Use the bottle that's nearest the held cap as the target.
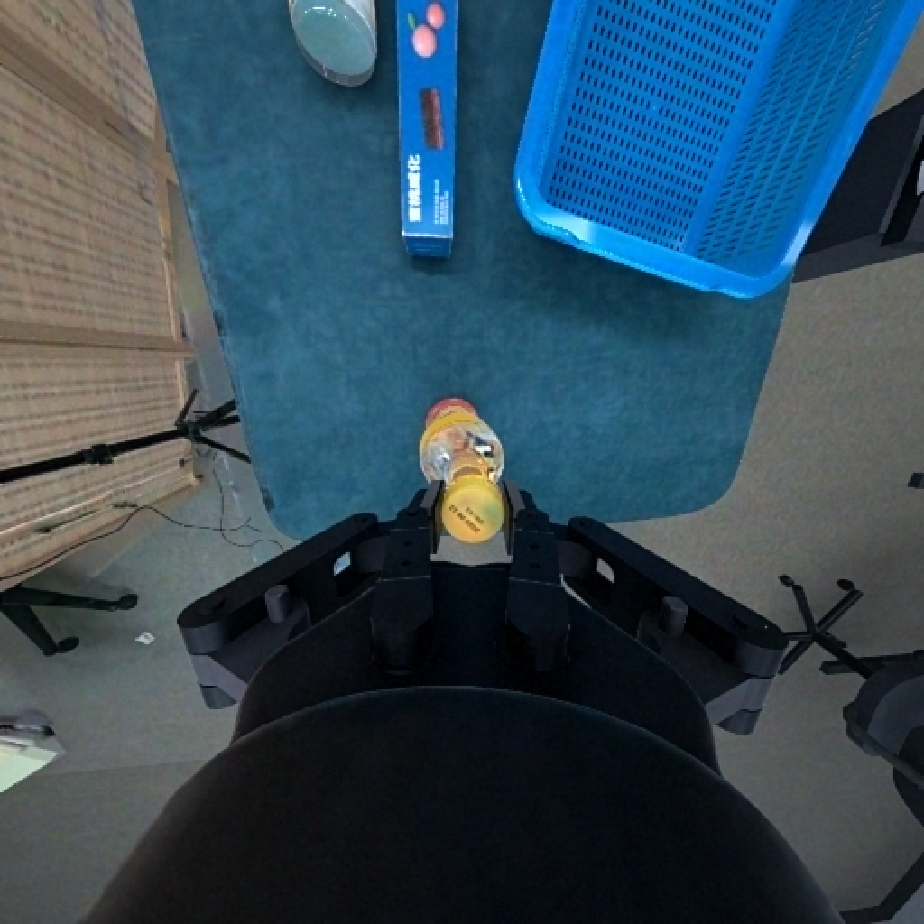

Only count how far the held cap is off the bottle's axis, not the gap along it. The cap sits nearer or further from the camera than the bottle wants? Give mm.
Nearer, 3 mm.
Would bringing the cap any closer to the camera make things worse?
Yes
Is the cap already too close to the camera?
Yes
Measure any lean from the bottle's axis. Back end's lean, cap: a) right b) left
b
